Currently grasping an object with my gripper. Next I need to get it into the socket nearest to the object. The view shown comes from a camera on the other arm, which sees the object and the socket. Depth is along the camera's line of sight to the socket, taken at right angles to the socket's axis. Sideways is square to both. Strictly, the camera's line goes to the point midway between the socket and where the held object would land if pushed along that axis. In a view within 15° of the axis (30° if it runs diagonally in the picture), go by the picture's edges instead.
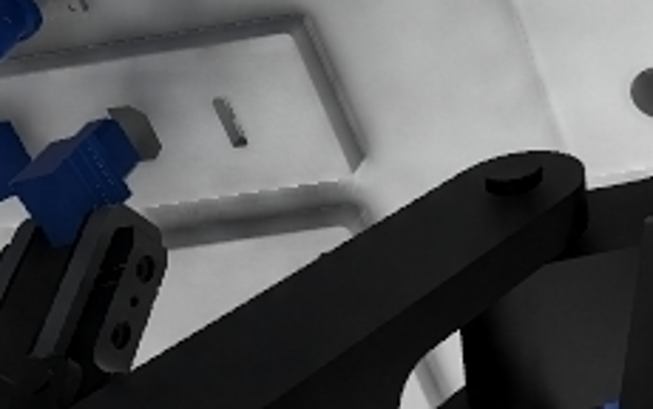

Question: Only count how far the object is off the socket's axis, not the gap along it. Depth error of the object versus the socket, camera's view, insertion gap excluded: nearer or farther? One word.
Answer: nearer

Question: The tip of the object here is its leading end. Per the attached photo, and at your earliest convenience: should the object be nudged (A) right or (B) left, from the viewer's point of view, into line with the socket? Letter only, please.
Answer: A
